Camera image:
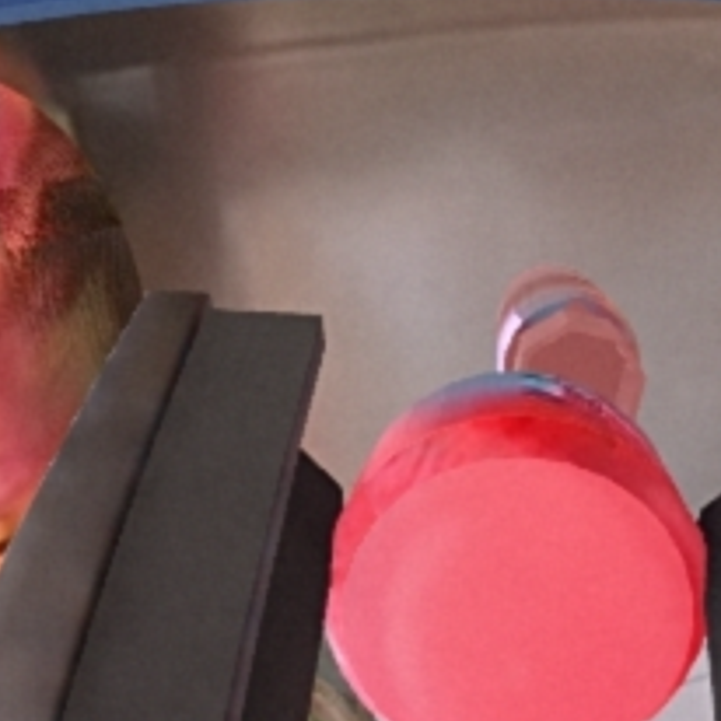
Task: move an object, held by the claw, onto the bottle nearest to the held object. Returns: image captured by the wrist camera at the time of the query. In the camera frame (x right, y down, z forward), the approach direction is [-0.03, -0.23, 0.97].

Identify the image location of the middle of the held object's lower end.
(514, 528)
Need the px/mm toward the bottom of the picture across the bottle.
5.6
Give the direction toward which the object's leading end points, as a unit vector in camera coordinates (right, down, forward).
[-0.02, -0.24, 0.97]
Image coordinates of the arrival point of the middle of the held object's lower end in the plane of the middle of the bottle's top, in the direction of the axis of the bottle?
(507, 361)
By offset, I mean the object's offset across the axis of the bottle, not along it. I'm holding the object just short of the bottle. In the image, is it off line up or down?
up
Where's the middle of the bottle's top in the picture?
(579, 389)
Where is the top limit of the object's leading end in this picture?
(514, 369)
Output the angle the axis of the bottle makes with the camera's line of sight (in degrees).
13.1
